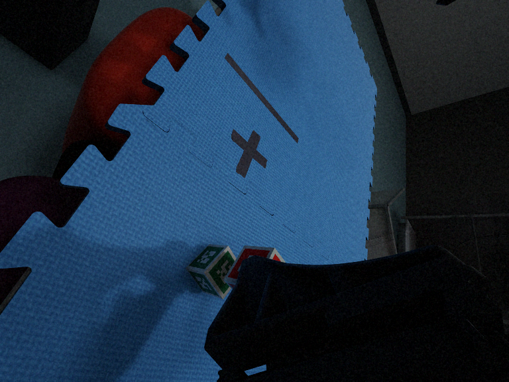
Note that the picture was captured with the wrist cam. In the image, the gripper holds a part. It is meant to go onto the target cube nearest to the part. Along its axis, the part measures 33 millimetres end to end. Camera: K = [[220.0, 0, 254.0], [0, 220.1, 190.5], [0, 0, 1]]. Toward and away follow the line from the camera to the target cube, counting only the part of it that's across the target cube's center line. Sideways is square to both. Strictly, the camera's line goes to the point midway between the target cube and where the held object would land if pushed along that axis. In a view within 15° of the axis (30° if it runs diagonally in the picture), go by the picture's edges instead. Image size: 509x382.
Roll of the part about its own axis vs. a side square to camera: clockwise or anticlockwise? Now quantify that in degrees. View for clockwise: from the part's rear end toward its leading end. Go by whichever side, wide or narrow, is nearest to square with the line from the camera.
clockwise, 26 degrees
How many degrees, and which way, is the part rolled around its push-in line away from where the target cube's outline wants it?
9° counterclockwise.
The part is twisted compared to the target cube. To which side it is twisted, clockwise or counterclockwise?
Counterclockwise
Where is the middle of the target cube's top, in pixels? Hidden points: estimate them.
(225, 271)
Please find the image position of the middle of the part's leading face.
(245, 273)
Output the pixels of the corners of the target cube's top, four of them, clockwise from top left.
(228, 245), (244, 271), (223, 299), (203, 272)
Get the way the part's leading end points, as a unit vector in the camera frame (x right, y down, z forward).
[-0.72, 0.11, 0.68]
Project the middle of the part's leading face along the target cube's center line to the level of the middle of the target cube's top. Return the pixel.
(225, 269)
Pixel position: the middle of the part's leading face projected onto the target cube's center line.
(245, 275)
